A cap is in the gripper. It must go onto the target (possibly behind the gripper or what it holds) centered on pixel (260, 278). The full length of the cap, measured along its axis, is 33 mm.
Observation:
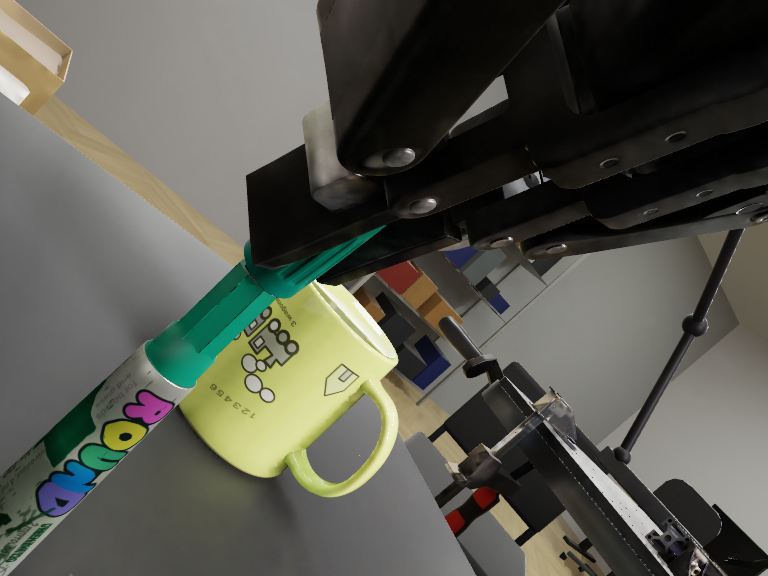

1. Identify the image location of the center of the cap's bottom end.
(271, 267)
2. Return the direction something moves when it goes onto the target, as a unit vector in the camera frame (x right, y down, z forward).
[-0.73, 0.68, 0.10]
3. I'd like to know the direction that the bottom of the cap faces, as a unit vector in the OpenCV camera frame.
[-0.76, 0.48, 0.43]
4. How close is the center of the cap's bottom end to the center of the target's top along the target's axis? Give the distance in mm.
4 mm
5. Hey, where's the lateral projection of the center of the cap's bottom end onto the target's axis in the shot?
(270, 267)
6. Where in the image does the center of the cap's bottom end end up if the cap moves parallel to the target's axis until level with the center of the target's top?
(260, 278)
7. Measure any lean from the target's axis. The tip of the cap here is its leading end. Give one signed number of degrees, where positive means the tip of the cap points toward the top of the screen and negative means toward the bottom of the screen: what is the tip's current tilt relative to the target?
7
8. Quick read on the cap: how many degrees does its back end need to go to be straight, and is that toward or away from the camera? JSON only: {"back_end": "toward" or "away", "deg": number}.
{"back_end": "away", "deg": 21}
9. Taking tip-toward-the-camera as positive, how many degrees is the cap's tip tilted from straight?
-21 degrees
